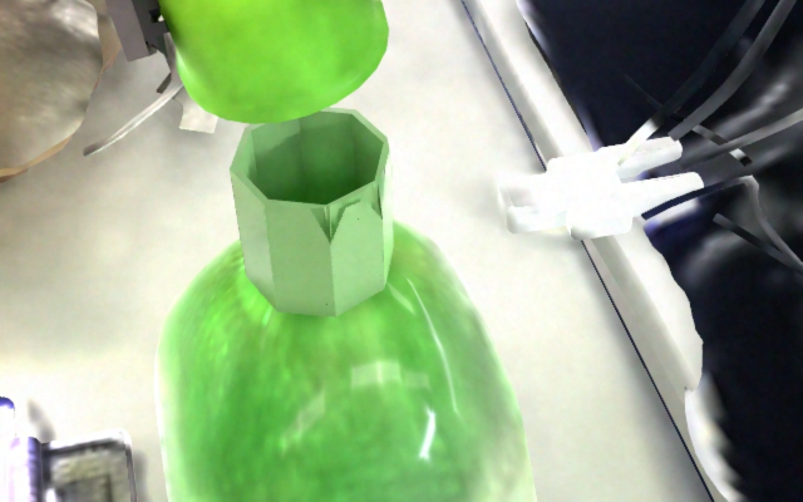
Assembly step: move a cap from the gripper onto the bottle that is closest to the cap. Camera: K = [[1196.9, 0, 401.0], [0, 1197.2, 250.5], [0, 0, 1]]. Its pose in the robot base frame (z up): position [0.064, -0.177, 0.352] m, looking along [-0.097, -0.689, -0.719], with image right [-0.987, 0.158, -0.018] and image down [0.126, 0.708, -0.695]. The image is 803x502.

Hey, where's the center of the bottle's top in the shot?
(311, 154)
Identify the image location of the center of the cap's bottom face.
(284, 49)
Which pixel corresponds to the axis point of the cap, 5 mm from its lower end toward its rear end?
(277, 27)
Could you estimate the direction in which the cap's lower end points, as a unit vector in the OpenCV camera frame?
[0.15, 0.62, 0.77]
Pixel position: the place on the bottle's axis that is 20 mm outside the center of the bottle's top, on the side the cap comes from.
(303, 69)
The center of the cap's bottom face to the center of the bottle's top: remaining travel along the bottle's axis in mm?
25 mm
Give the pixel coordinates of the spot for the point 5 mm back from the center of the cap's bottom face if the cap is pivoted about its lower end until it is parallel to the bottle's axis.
(281, 25)
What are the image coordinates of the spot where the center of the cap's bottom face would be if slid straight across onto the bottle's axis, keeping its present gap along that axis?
(300, 45)
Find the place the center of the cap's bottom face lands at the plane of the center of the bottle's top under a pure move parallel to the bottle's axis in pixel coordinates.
(296, 158)
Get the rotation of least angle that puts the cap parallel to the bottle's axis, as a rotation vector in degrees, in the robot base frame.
[4, -8, 0]
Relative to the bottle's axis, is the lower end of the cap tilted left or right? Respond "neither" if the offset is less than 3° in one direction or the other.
right
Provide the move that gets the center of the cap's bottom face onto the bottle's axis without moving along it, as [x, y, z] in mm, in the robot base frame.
[-2.9, -0.6, 0.0]
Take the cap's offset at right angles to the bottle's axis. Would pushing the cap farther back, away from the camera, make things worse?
No
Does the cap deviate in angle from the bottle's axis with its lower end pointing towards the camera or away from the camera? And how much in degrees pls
away, 4.1°
